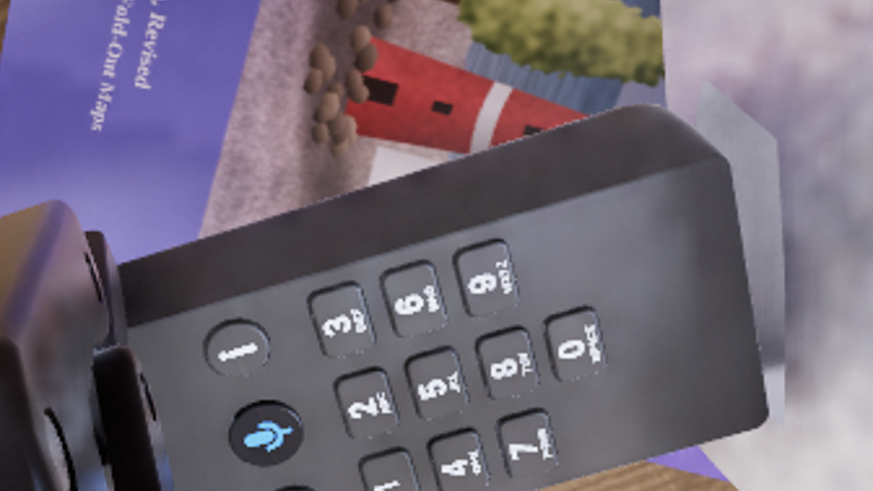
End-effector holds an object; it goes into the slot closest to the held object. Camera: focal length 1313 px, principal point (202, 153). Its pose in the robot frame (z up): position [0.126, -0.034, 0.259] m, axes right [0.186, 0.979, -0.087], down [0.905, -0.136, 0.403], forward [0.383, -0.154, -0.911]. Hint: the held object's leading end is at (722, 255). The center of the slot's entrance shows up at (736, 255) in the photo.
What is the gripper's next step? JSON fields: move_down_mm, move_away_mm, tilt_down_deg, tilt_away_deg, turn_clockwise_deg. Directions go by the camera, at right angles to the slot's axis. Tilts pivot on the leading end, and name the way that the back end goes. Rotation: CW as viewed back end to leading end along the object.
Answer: {"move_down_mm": 0.4, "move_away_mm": 3.8, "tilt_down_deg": -2, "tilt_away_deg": -8, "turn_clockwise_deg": 0}
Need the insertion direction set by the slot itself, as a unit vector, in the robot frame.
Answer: [0.00, 0.97, -0.25]
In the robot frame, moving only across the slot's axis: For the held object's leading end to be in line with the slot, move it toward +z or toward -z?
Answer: -z
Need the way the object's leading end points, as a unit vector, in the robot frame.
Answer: [-0.11, 0.98, -0.15]
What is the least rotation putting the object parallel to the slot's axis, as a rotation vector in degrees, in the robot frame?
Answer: [-6, -2, -6]
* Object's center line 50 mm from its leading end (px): (374, 358)
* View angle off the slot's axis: 65°
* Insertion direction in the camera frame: [0.97, -0.23, 0.08]
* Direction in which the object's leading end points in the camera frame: [0.95, -0.29, -0.06]
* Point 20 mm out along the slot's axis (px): (602, 289)
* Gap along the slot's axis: 3.6 mm
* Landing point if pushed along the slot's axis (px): (747, 249)
